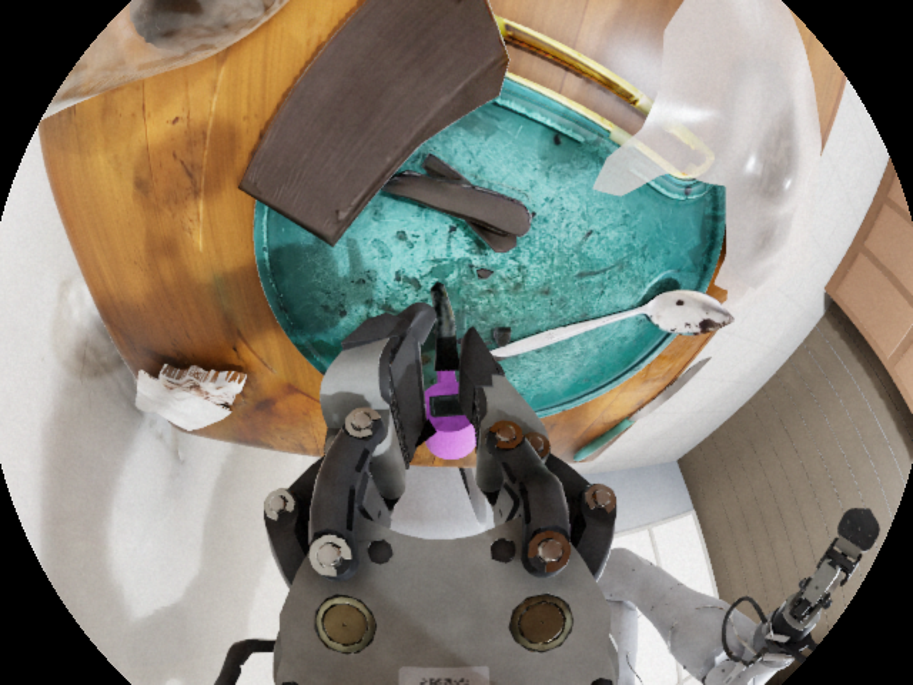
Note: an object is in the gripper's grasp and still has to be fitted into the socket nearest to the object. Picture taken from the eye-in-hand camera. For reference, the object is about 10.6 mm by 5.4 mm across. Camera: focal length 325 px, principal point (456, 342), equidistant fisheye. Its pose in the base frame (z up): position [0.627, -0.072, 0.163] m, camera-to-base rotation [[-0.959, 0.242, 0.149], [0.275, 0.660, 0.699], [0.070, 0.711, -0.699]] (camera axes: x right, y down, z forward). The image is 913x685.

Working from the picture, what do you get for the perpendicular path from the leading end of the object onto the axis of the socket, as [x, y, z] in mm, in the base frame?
[-0.1, 0.0, 0.2]
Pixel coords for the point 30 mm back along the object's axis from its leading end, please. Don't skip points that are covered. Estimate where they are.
(441, 306)
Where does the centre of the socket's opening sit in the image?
(449, 405)
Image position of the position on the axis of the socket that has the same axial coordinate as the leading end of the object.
(447, 368)
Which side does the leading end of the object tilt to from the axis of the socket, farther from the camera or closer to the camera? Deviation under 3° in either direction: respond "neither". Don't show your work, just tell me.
closer
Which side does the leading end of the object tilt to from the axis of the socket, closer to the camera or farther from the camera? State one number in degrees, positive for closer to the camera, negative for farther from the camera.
7
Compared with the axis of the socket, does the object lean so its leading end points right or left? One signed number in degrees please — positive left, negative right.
-1
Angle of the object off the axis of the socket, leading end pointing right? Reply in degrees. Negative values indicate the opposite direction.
1
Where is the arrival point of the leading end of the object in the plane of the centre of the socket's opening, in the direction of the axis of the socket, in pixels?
(449, 405)
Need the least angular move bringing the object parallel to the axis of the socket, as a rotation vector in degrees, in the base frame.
[-7, 2, -1]
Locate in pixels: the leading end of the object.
(446, 368)
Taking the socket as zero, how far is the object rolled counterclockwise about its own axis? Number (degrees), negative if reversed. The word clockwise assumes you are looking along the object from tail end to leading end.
-3
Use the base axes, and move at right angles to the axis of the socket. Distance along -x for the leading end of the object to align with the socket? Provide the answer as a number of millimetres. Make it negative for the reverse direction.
0
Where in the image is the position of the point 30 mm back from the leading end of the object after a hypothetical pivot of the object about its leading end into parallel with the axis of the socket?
(443, 312)
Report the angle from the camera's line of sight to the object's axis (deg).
47°
